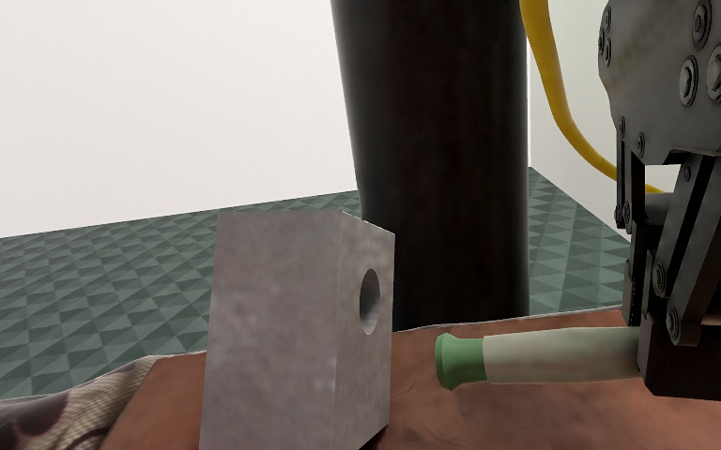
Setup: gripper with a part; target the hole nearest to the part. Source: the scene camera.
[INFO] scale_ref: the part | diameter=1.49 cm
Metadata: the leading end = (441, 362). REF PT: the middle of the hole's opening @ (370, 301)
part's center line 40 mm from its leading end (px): (608, 353)
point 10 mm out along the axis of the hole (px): (403, 303)
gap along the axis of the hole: 0.022 m
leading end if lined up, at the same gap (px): (445, 305)
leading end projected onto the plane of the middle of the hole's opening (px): (364, 355)
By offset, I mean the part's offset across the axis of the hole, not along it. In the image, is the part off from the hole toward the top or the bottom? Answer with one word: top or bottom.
bottom
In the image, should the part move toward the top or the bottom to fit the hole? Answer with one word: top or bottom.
top
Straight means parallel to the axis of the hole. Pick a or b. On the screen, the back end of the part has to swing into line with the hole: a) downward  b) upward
a
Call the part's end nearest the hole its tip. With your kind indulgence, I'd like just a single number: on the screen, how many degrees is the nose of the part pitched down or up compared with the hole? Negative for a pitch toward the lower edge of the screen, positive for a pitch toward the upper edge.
-8°
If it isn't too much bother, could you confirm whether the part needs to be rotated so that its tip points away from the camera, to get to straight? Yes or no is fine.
No
